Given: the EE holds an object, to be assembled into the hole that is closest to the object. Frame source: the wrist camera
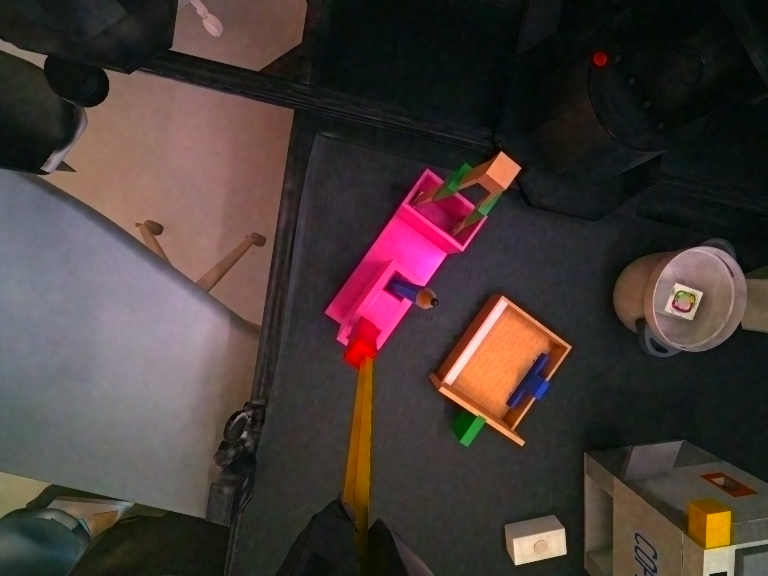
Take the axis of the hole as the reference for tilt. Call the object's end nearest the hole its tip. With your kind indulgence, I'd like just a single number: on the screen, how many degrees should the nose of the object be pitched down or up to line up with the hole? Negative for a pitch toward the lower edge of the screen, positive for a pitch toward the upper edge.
-4°

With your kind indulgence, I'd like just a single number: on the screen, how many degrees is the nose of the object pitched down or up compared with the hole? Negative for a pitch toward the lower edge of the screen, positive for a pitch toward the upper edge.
+4°

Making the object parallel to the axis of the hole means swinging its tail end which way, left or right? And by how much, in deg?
3 degrees right

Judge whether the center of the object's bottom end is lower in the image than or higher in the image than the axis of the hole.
higher

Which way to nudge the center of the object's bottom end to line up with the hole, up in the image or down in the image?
down
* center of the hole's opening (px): (364, 333)
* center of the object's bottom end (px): (364, 327)
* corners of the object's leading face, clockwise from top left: (362, 315), (376, 326), (365, 339), (351, 329)
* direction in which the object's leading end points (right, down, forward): [-0.03, -0.15, 0.99]

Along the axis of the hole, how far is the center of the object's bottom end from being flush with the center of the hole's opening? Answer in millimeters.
Hard to tell when looking along the axis: roughly 0 to 23 mm. A look from the side would settle it.
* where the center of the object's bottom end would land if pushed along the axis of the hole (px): (363, 326)
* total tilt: 6 degrees
